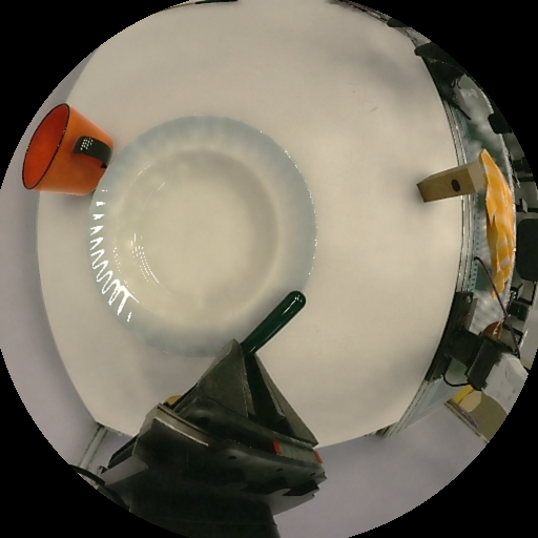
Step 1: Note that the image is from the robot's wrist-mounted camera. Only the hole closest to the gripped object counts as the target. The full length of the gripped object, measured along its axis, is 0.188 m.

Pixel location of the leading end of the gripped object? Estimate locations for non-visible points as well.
(302, 293)

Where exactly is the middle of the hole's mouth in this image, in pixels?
(455, 185)

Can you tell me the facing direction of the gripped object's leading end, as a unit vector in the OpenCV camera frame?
[0.70, -0.71, 0.05]

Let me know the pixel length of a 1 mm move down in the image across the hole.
0.9

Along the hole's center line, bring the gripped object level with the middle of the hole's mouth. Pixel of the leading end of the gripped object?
(455, 185)

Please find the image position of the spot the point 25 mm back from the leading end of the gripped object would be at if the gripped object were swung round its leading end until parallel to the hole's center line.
(270, 312)

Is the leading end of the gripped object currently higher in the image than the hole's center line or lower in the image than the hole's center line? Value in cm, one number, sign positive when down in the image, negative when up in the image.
-0.04

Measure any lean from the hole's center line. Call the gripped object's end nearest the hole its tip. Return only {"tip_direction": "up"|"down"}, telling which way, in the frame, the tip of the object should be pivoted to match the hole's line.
{"tip_direction": "down"}

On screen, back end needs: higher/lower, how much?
Higher, 15°
